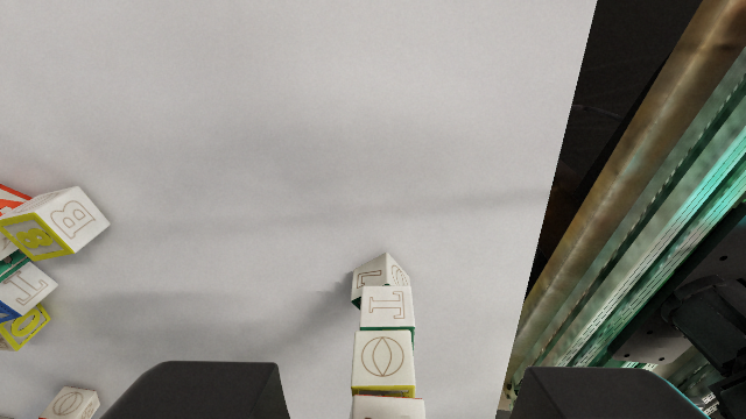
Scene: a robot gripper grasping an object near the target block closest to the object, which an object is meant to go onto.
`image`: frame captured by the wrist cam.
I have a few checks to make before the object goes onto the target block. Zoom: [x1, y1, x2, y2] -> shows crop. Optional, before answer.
[290, 279, 430, 419]
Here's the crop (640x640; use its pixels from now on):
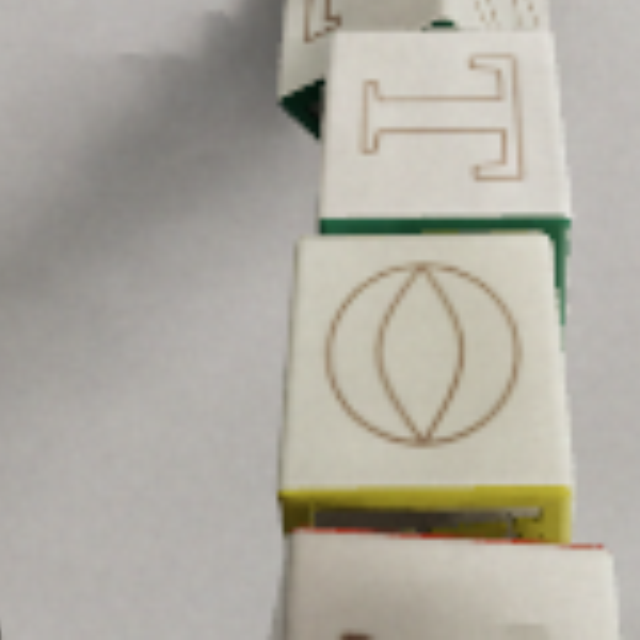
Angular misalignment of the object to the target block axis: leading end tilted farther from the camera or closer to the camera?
Closer
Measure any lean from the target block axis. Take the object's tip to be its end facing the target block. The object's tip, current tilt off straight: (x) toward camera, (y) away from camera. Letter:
x
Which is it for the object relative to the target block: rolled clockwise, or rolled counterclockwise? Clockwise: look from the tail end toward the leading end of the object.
Clockwise
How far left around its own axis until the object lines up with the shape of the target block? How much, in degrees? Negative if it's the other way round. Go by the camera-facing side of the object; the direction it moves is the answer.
9
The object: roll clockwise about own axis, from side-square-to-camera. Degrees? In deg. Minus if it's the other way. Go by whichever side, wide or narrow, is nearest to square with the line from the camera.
8
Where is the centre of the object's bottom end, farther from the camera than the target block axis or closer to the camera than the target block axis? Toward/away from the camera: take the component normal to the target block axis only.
Closer
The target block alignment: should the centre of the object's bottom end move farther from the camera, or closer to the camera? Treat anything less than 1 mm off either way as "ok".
Farther
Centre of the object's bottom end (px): (431, 584)
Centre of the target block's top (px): (428, 569)
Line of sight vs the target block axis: 64 degrees
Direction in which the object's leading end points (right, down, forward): [0.02, -0.67, 0.74]
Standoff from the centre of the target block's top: 5.0 mm
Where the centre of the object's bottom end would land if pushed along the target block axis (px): (430, 532)
